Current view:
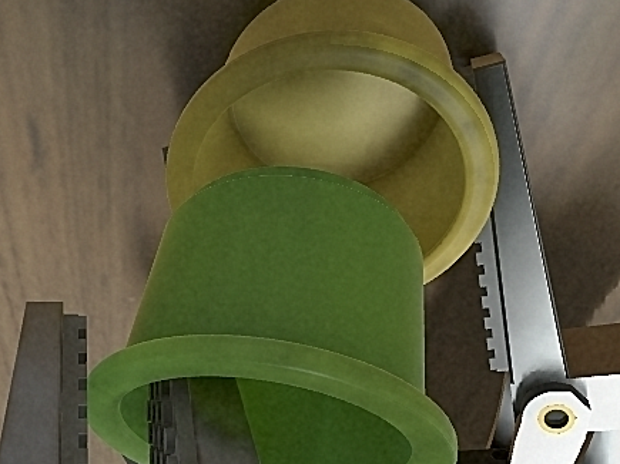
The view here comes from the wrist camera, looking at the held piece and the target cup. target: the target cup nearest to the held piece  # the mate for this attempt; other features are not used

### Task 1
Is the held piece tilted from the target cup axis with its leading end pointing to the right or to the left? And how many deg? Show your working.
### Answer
Leading end at [290, 245]
30 mm back along its center line: [262, 419]
If it were straight, that would be at [269, 394]
The difference has a component of 5.1 px to the left
At about 7.46 px/mm, that's 5.1 / 7.46 = 0.7 mm
Its back end leans asin(0.7 / 30) = 1° that way, so its leading end points to the right
Final answer: right, 1 degree
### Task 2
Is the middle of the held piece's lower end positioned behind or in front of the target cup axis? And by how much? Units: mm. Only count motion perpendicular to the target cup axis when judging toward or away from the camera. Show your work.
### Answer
Leading end at [290, 245], target cup at [322, 197]
Gap along the axis ≈ 14.7 mm
Pushed straight in, it lands at [298, 188]
Its miss has a component of 7.2 px toward the viewer
Scale that way ≈ 4.85 px/mm
Offset = 7.2 / 4.85 = 1.5 mm
Final answer: in front, 1.5 mm
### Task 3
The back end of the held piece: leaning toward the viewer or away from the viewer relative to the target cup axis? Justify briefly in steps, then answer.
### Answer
If it were straight, the held piece would be seen about 41° from end-on
It's seen about 54° from end-on
Its back end leans 54 - 41 = 13° away from the viewer, so its leading end points toward the viewer
Final answer: away
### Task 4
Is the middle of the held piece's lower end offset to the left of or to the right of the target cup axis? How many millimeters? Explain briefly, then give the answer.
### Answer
Leading end at [290, 245], target cup at [322, 197]
Gap along the axis ≈ 14.7 mm
Pushed straight in, it lands at [298, 188]
Its miss has a component of 25.3 px to the left
Scale that way ≈ 6.0 px/mm
Offset = 25.3 / 6.0 = 4.2 mm
Final answer: left, 4.2 mm
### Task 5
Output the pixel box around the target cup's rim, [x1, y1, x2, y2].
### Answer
[190, 71, 465, 292]
